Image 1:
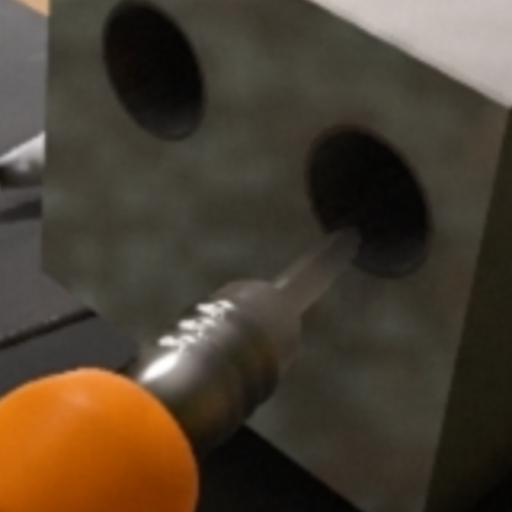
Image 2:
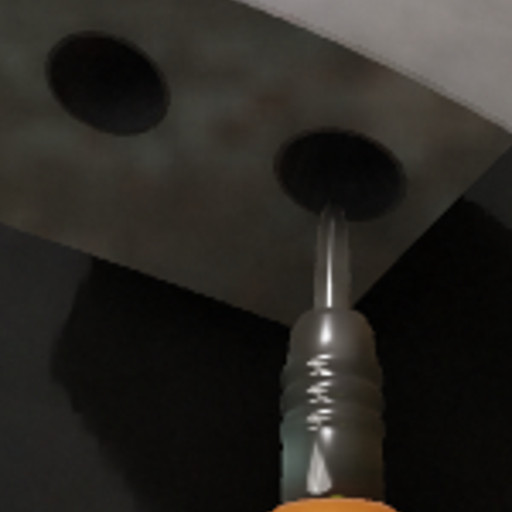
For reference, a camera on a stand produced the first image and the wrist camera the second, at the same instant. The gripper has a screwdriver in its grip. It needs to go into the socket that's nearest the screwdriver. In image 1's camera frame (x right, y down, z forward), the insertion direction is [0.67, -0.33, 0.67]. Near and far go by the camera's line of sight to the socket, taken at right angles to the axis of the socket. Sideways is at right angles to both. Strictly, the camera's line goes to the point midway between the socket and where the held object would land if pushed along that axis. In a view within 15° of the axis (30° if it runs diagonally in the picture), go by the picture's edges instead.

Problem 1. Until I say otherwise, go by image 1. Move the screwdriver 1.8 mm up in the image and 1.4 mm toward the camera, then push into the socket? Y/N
No. Swing the screwdriver's rear end 7° up in the image and 9° away from the camera, pivoting on its leading end. Then make that move, and guide it straight in.
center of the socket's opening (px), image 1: (367, 202)
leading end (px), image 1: (357, 231)
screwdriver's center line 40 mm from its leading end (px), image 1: (87, 481)
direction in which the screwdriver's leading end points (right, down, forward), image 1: [0.51, -0.36, 0.78]
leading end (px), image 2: (333, 201)
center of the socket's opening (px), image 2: (339, 177)
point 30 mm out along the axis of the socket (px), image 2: (272, 426)
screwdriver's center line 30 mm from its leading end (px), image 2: (332, 459)
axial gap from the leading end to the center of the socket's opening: 1.6 mm
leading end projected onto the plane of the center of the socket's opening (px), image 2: (336, 191)
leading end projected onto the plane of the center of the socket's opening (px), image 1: (368, 224)
